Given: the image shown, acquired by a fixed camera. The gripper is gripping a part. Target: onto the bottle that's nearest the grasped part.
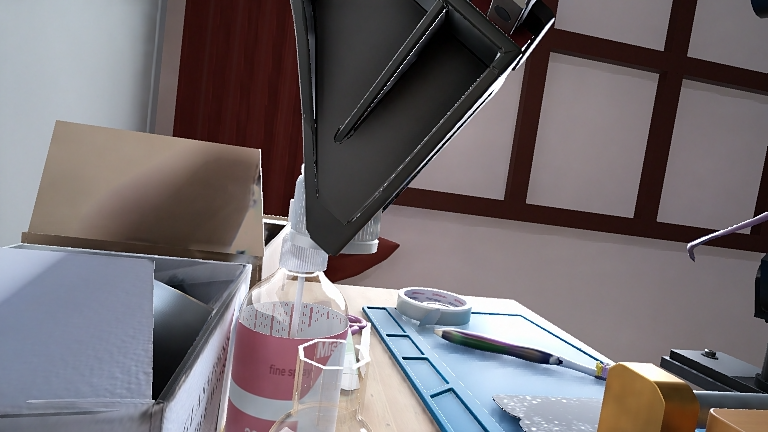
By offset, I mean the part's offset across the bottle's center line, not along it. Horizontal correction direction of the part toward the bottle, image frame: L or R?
R
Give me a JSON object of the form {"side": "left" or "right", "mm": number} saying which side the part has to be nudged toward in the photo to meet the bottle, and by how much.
{"side": "right", "mm": 5.3}
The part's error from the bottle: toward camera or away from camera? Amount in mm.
Away from camera, 3.5 mm.
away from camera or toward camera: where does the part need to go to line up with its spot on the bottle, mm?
toward camera, 3.5 mm
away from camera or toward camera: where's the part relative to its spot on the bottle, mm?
away from camera, 3.5 mm
